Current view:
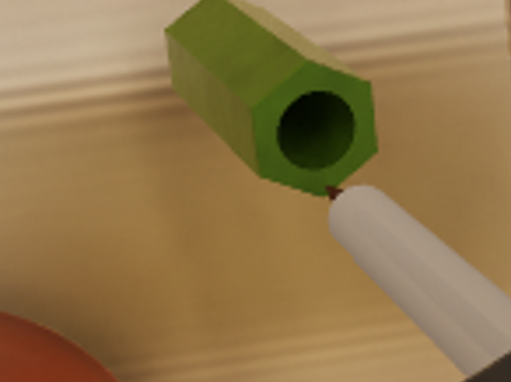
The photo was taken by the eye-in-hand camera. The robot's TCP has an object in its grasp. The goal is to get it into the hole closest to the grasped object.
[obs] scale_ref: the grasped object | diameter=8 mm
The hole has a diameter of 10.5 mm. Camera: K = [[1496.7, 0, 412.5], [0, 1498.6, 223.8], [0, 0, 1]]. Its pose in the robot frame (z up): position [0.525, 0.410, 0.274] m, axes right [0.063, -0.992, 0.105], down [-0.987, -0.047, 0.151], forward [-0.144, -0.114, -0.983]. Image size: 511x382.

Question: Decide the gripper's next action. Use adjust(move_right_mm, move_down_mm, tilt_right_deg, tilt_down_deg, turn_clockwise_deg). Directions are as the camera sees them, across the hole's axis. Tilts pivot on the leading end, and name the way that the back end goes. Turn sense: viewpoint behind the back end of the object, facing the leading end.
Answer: adjust(-0.5, -6.9, 5, 6, 0)

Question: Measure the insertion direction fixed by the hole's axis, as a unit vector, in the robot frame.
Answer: [0.18, 0.30, -0.94]

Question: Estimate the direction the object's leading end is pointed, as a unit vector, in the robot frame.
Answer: [0.09, 0.20, -0.98]

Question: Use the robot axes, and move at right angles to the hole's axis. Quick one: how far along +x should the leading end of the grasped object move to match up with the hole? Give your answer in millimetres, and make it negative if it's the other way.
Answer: 7

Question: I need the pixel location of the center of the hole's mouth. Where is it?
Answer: [316, 130]

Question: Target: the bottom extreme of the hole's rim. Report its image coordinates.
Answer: [317, 170]

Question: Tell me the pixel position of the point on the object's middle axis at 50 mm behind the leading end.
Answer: [452, 302]

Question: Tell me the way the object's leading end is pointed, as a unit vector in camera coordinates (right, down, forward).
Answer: [-0.29, -0.25, 0.92]

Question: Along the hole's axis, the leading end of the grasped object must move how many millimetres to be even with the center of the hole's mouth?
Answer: 3 mm

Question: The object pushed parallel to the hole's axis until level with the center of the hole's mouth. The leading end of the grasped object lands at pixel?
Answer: [321, 181]

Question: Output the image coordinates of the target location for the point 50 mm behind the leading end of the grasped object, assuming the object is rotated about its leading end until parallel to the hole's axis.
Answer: [497, 343]
